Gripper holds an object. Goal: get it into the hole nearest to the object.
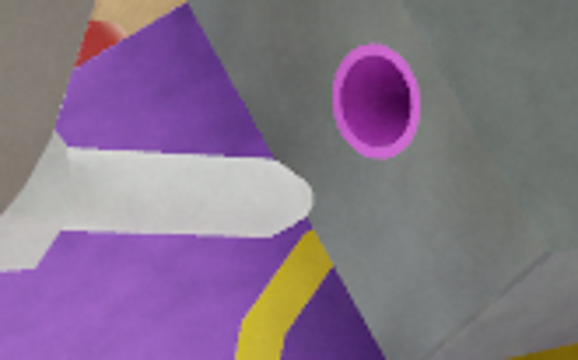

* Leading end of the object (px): (299, 199)
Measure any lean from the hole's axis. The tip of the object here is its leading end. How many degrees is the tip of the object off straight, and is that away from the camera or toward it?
2°, away from the camera
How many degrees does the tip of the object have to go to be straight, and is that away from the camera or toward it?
2°, toward the camera
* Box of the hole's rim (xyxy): [340, 55, 411, 147]
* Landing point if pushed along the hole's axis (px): (413, 180)
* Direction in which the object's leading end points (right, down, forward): [0.66, 0.06, 0.75]
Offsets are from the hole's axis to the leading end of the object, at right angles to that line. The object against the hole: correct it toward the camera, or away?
away
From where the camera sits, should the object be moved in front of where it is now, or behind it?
behind
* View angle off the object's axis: 40 degrees
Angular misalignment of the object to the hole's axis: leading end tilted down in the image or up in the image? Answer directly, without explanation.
Down
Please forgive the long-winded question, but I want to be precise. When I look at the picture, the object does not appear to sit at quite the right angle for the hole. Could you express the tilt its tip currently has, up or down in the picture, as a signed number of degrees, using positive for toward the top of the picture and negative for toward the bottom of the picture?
-8°
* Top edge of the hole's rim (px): (368, 55)
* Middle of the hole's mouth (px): (375, 101)
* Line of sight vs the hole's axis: 41 degrees
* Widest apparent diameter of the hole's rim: 93 px
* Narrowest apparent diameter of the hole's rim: 70 px
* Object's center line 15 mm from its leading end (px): (169, 193)
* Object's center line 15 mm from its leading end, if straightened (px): (166, 221)
